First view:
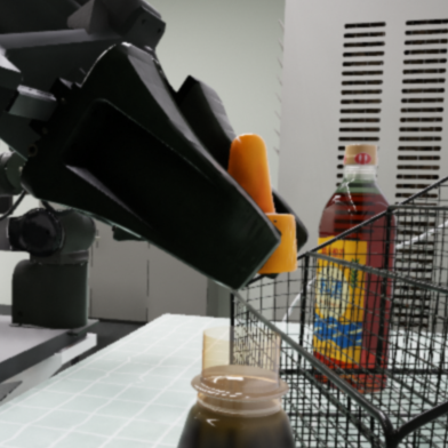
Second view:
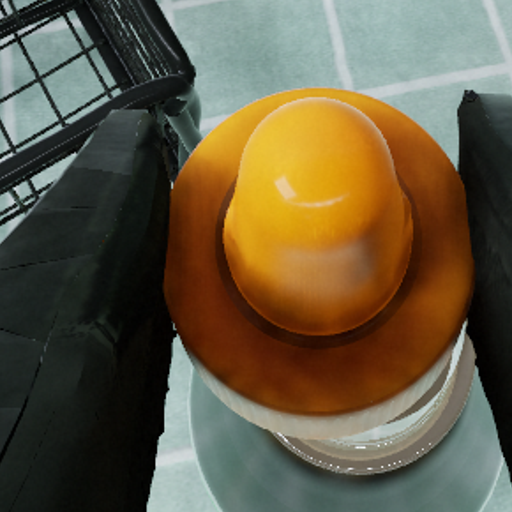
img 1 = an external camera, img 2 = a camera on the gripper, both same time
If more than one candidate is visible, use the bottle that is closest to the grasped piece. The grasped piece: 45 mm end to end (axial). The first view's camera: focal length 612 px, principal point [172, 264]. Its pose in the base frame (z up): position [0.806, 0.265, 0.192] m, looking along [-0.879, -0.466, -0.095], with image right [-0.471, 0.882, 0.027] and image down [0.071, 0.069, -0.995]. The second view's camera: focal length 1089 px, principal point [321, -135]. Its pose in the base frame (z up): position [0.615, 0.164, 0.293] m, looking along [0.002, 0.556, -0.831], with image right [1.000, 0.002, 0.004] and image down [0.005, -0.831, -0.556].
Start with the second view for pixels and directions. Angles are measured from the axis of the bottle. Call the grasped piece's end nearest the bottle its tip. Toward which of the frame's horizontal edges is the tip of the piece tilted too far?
Toward the top edge

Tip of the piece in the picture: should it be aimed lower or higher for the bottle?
lower

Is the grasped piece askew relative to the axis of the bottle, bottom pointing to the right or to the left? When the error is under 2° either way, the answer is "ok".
ok
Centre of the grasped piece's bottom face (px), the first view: [248, 269]
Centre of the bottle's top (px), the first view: [240, 374]
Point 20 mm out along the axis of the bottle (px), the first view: [242, 314]
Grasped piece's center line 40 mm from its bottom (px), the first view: [248, 147]
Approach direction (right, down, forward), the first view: [-0.03, 1.00, 0.10]
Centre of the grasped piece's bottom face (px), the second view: [319, 274]
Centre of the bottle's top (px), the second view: [358, 334]
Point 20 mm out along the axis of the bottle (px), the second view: [364, 300]
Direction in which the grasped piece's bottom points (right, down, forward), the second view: [0.00, 0.51, 0.86]
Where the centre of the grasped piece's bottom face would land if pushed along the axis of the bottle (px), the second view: [318, 337]
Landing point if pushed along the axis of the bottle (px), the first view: [244, 371]
